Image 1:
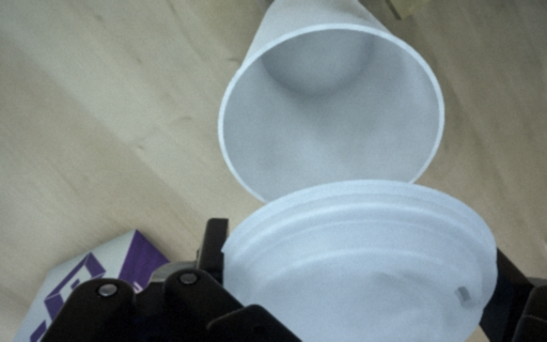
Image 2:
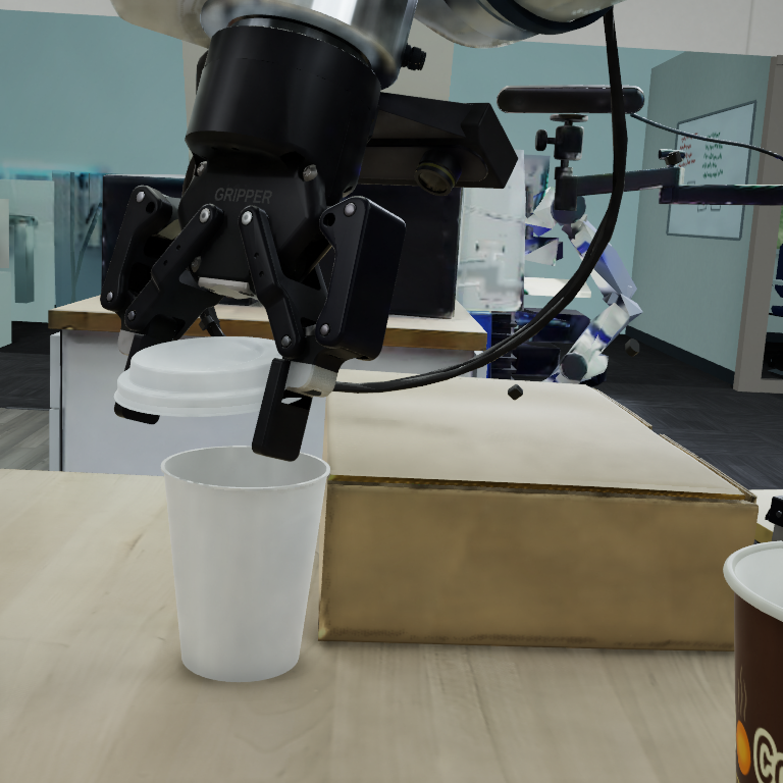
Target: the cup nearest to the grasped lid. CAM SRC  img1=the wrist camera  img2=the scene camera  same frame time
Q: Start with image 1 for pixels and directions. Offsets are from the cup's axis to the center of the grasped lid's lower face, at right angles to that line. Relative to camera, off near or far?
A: Far
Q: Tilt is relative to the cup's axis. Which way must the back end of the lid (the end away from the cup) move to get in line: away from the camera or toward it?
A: Toward it
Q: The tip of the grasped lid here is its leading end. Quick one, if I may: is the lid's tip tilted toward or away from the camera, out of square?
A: Toward
